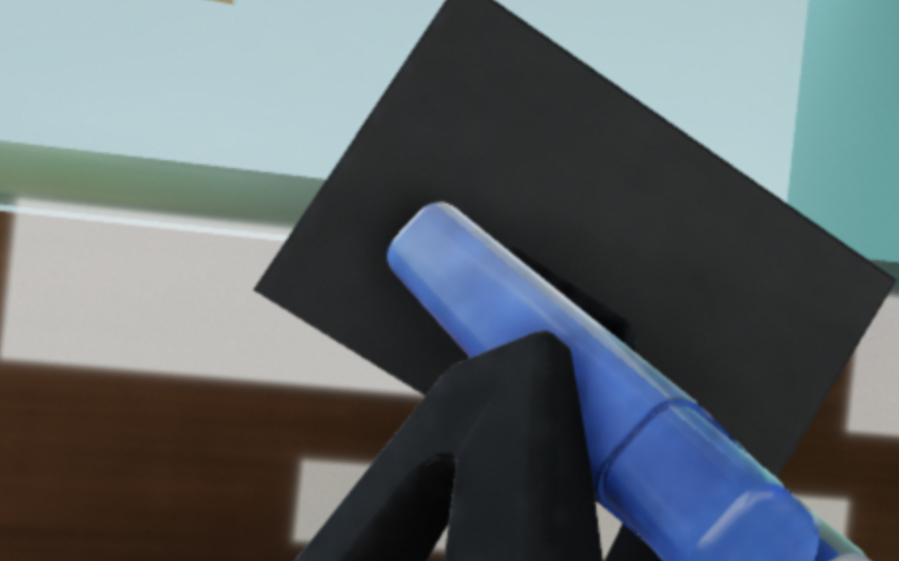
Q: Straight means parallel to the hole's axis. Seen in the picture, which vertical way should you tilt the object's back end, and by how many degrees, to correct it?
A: Up, 17°
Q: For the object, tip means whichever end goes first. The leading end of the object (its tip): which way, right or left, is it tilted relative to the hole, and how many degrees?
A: Left, 14°
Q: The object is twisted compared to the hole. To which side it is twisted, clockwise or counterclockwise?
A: Clockwise
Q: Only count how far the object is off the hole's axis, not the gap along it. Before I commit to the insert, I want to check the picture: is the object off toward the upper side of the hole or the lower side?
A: It's off toward the upper side in the picture.
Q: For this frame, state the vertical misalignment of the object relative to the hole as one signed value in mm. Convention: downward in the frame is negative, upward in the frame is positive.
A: +7.1 mm
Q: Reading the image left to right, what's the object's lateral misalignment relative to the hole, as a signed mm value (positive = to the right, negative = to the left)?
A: -12.4 mm
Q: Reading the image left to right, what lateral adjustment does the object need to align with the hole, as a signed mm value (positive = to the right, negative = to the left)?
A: +12.4 mm
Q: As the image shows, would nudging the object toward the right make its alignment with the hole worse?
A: No
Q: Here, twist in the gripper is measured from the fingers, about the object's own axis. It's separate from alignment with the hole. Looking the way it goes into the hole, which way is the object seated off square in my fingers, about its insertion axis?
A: Clockwise
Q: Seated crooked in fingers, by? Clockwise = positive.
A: +2°
